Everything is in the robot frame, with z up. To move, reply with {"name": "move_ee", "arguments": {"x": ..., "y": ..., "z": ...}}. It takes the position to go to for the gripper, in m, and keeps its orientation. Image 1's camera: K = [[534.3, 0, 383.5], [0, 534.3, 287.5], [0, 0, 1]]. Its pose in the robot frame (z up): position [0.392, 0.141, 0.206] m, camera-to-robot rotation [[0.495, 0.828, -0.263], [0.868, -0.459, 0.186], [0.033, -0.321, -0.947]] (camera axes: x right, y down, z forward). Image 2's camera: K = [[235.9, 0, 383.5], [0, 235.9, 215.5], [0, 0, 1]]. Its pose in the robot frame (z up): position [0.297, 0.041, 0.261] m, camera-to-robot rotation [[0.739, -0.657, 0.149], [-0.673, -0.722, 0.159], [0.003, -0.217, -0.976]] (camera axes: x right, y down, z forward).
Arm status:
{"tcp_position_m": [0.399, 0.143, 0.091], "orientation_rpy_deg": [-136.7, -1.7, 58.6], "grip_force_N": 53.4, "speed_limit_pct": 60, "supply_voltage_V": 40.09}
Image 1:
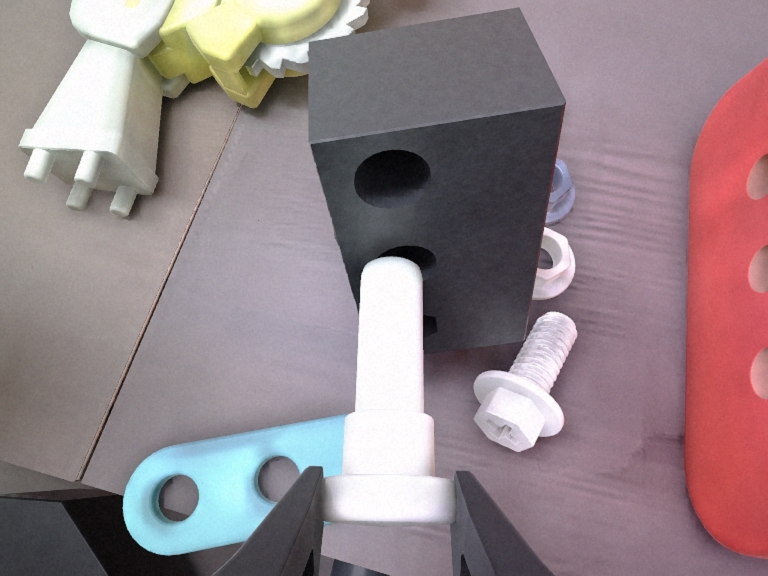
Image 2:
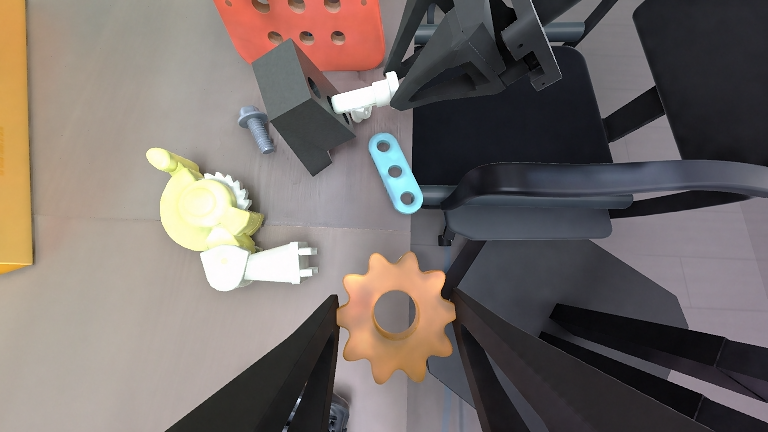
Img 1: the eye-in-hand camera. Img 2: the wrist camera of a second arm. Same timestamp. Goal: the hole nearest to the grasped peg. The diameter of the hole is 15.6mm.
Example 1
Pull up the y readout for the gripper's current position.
0.143 m
